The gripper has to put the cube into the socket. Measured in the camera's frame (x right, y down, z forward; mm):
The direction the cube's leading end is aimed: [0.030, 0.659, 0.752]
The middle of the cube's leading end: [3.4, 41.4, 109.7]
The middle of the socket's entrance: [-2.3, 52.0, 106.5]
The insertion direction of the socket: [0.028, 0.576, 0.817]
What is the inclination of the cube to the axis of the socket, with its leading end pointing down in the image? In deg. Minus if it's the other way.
6

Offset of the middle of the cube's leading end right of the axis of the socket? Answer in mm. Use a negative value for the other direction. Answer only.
5.8

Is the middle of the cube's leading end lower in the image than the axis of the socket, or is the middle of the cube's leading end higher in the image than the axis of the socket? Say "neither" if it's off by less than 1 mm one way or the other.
Higher
